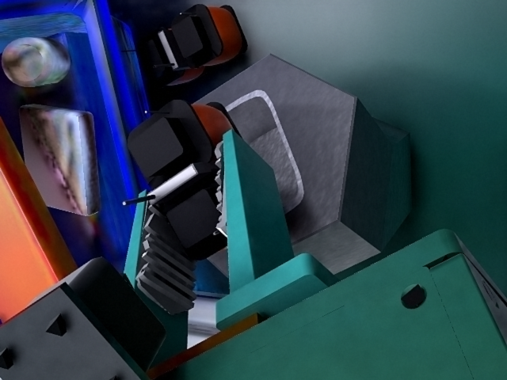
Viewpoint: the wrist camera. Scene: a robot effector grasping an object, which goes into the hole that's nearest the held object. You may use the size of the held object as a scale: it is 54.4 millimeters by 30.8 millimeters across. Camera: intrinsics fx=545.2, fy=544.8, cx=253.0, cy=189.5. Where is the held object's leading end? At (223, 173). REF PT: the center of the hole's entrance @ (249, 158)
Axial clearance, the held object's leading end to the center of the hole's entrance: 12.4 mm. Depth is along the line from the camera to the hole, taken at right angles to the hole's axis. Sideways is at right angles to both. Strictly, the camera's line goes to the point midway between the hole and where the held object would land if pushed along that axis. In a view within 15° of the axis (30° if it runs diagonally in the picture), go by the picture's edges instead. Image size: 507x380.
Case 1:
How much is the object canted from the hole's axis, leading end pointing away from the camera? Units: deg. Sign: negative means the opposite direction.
21
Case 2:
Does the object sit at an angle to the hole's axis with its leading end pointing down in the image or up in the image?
up
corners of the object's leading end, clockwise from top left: (164, 136), (218, 96), (286, 213), (227, 248)
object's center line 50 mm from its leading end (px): (155, 187)
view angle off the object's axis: 26°
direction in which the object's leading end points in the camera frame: [0.37, -0.11, 0.92]
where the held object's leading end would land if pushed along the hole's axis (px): (239, 183)
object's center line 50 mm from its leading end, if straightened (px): (140, 120)
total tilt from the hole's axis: 27°
